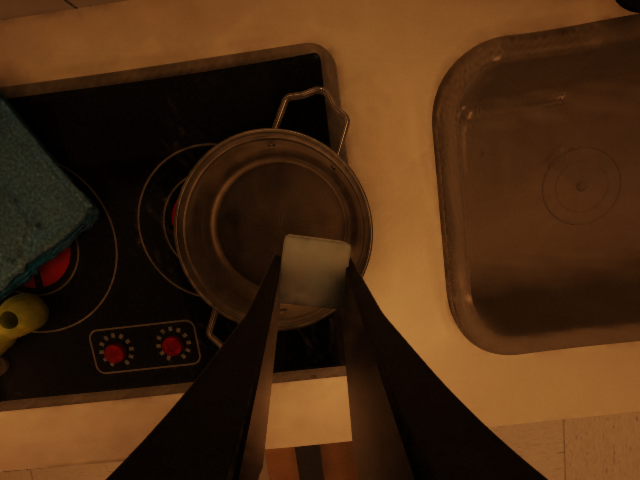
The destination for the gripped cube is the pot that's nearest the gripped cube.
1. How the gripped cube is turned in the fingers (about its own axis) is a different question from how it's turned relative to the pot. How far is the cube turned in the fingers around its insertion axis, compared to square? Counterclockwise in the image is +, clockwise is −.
-5.3°
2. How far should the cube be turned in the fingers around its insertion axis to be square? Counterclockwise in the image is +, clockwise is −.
5.3°
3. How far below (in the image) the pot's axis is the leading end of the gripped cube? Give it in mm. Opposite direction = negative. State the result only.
+10
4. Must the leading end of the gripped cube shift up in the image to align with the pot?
Yes
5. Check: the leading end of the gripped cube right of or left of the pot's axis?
Right
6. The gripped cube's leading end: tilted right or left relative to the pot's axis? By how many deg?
Left, 5.4°
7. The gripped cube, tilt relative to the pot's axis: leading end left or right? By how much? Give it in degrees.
Left, 5.4°
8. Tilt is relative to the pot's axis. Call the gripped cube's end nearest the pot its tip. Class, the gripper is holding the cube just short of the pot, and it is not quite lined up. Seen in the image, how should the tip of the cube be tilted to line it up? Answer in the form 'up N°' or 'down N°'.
up 4.9°
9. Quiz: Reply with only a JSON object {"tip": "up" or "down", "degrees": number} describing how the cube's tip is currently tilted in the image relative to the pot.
{"tip": "down", "degrees": 4.9}
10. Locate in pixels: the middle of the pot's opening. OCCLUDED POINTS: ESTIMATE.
[272, 233]
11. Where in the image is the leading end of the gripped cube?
[311, 265]
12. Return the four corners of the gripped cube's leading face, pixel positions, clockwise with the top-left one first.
[285, 233], [343, 240], [336, 296], [279, 289]
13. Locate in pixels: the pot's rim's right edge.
[371, 234]
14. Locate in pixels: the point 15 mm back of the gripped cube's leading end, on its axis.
[313, 270]
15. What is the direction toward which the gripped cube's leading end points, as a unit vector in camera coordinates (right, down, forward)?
[-0.07, -0.06, 1.00]
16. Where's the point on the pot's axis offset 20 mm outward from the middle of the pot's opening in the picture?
[265, 239]
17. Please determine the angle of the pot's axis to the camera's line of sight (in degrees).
11.8°
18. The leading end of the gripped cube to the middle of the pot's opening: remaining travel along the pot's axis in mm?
Hard to tell when looking along the axis: probably 23 to 41 mm. A look from the side would help.
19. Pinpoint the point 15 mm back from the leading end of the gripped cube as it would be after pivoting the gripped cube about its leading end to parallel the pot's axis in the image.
[309, 273]
